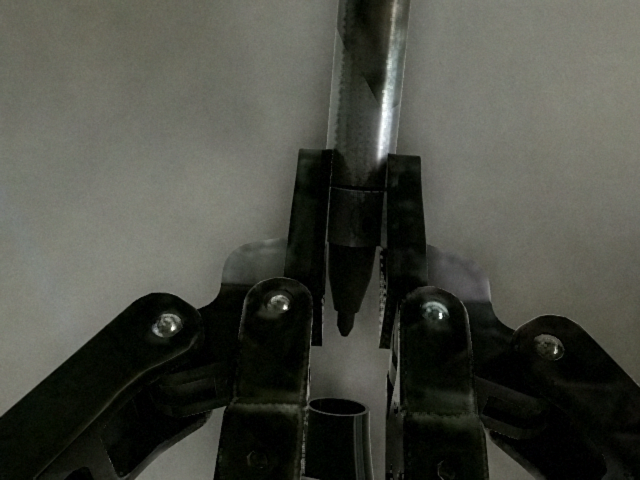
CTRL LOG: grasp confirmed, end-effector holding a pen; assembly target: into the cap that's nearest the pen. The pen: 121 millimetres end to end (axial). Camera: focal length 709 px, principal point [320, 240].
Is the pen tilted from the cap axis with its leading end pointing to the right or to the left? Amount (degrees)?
0°
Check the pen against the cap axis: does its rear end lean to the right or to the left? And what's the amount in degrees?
0°
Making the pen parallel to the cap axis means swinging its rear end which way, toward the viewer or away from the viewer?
away
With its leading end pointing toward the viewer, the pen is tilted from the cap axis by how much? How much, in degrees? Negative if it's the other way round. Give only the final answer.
-11
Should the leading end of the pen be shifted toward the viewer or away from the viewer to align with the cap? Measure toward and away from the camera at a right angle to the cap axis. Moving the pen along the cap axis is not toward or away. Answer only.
away
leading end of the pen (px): [344, 336]
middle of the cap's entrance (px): [337, 406]
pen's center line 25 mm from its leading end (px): [353, 233]
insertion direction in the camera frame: [-0.08, 1.00, 0.04]
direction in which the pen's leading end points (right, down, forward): [-0.08, 0.97, 0.23]
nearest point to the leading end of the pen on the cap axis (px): [343, 334]
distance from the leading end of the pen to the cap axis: 2.9 mm
